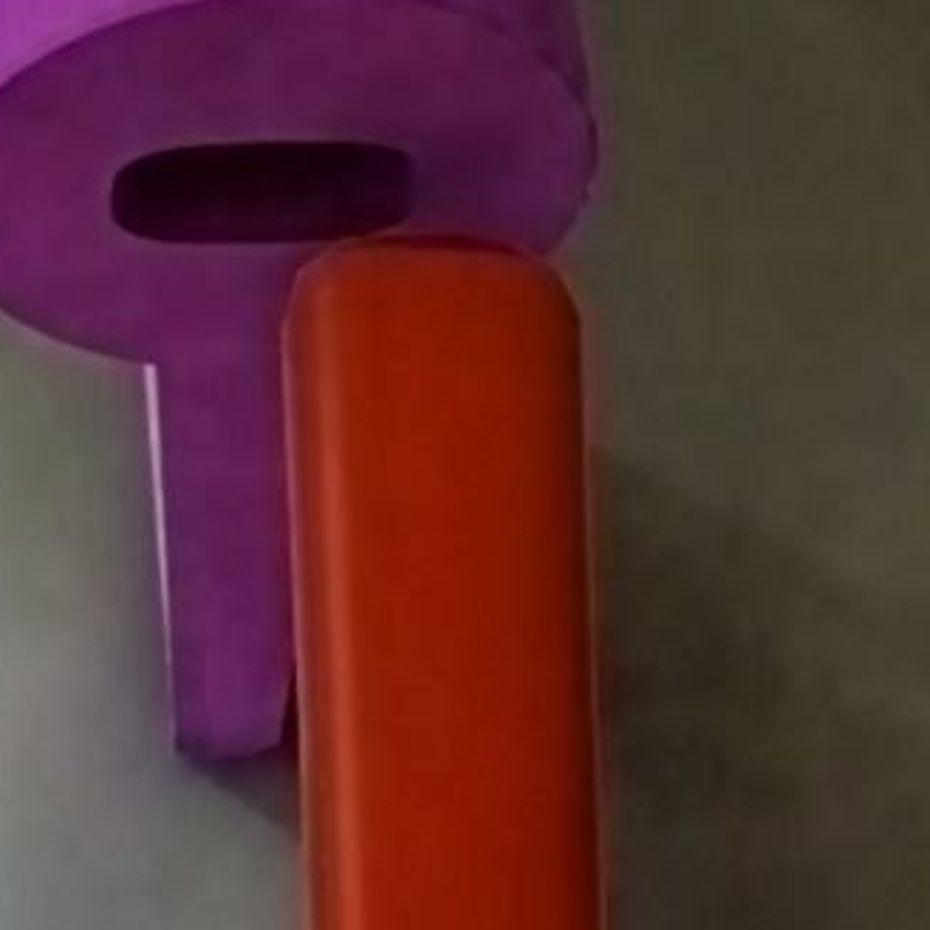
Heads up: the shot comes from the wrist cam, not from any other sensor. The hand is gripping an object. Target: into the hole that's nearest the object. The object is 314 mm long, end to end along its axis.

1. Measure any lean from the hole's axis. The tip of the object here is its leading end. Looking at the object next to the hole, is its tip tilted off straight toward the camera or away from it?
Its tip is tilted off away from the camera.
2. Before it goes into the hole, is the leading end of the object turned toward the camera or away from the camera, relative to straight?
away
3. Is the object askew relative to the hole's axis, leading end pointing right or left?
Right
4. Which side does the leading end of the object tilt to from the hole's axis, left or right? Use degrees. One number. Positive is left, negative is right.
-4
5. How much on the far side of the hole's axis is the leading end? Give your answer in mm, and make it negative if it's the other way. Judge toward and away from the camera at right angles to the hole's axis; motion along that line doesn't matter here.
-3
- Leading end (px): (429, 252)
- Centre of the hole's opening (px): (266, 193)
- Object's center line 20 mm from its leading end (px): (440, 547)
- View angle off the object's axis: 52 degrees
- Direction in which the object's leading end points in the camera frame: [-0.03, -0.81, 0.58]
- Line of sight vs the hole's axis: 55 degrees
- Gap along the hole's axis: 7 mm
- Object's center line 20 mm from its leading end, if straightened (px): (468, 558)
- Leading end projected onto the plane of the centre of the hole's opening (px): (416, 149)
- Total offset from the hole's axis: 9 mm
